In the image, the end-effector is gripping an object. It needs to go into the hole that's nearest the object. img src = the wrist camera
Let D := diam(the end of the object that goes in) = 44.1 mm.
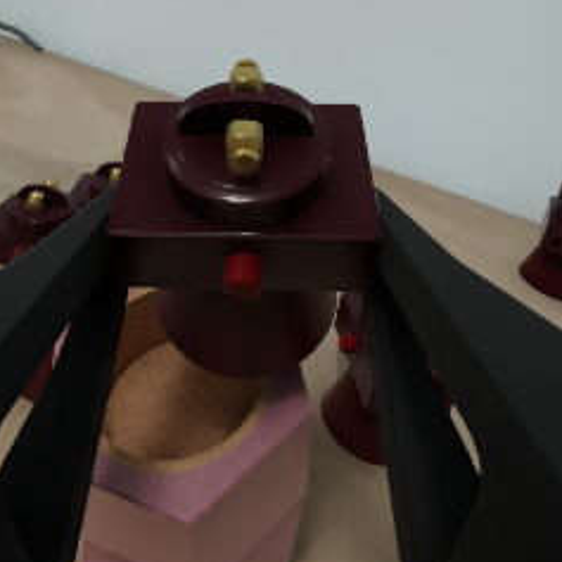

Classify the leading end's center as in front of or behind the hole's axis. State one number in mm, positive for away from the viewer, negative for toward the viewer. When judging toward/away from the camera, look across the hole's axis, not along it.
7
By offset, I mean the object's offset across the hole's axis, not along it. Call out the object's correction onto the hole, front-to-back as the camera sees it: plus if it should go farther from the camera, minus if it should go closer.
-7 mm
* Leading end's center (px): (246, 286)
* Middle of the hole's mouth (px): (175, 362)
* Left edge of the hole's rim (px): (83, 376)
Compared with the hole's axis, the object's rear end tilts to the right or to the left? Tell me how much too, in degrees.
0 deg
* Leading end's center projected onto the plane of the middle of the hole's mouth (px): (248, 323)
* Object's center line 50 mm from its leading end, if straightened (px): (238, 126)
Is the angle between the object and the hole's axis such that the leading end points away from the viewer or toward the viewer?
Away
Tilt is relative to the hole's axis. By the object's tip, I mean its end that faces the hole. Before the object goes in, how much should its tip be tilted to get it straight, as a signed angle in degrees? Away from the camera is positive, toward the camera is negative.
-8°
